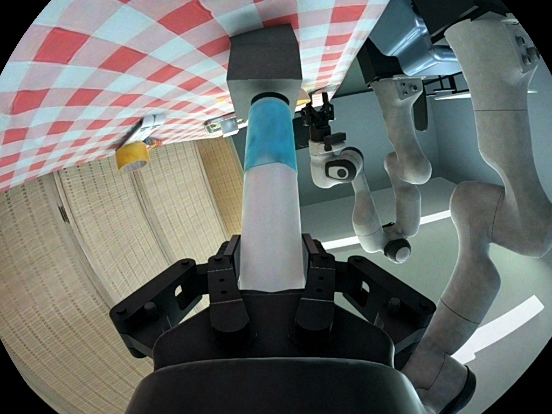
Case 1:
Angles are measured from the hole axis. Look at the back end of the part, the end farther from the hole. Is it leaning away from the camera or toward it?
Toward it
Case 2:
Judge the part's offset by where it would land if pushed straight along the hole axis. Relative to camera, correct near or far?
Far
